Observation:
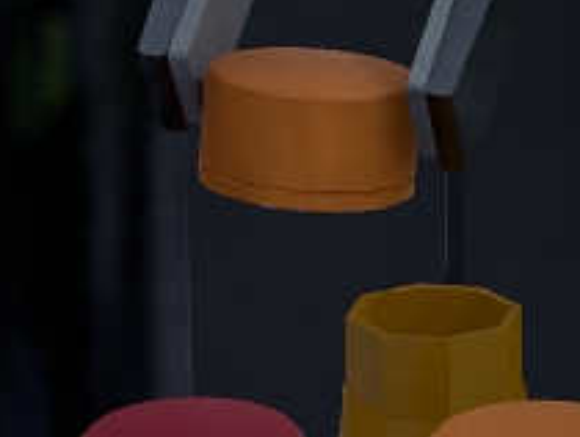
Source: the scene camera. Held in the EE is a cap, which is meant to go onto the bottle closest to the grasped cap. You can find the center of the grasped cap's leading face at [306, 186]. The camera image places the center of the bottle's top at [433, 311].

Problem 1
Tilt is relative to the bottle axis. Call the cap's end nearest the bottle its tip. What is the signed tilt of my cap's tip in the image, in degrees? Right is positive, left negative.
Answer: -4.9°
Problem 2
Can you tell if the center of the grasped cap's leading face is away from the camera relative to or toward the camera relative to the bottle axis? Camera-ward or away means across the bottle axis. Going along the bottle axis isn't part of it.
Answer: Toward
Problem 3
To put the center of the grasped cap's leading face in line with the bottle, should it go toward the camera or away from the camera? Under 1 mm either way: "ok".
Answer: Away
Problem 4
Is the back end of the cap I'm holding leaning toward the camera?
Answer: No.
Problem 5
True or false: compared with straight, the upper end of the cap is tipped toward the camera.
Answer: False
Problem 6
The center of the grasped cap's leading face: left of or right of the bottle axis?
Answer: Left
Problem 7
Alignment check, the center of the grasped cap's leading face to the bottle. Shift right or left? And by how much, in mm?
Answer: 19.1 mm right
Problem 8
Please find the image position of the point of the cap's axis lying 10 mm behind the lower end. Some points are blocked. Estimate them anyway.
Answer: [310, 120]
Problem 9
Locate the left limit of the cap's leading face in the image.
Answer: [197, 178]
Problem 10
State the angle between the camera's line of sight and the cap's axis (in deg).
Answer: 76.0
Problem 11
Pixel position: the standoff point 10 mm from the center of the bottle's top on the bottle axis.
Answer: [433, 248]
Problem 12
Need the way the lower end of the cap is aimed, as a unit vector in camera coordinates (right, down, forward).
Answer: [-0.06, 0.96, 0.27]
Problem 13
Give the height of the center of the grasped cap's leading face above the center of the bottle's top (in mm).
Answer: 21.9
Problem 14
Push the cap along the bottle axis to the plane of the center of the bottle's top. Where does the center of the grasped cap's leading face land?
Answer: [308, 324]
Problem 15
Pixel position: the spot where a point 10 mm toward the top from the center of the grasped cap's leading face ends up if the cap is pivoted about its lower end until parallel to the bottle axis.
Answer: [304, 121]
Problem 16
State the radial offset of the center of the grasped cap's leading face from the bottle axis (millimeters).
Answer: 19.9
